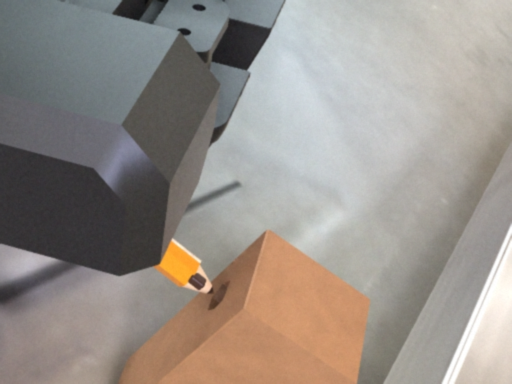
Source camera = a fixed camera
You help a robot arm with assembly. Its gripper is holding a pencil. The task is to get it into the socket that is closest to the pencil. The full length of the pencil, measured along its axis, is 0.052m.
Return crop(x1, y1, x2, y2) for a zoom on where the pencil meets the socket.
crop(140, 230, 250, 340)
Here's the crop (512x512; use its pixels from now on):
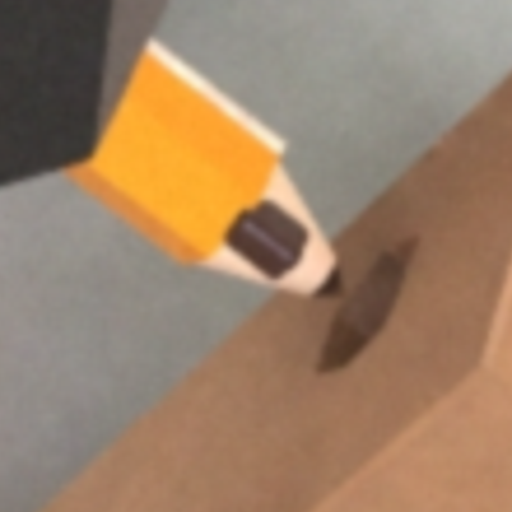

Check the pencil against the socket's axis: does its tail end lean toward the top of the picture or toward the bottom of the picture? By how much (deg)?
4 degrees up

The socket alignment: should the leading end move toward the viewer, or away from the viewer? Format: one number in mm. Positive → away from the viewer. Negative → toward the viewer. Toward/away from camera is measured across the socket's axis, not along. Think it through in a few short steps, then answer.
Leading end at [348, 298], socket at [367, 306]
Gap along the axis ≈ 1.4 mm
Pushed straight in, it lands at [365, 309]
Its miss has a component of 0.3 px toward the viewer
Scale that way ≈ 4.01 px/mm
Offset = 0.3 / 4.01 = 0.1 mm
So: 0.1

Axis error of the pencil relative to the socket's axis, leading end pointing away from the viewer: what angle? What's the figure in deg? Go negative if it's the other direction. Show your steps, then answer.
If it were straight, the pencil would be seen about 75° from end-on
It's seen about 74° from end-on
Its tail end leans 75 - 74 = 1° toward the viewer, so its leading end points away from the viewer
So: 1
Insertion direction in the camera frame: [0.80, 0.56, 0.24]
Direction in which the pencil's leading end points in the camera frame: [0.75, 0.62, 0.25]
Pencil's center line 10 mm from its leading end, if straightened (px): [225, 216]
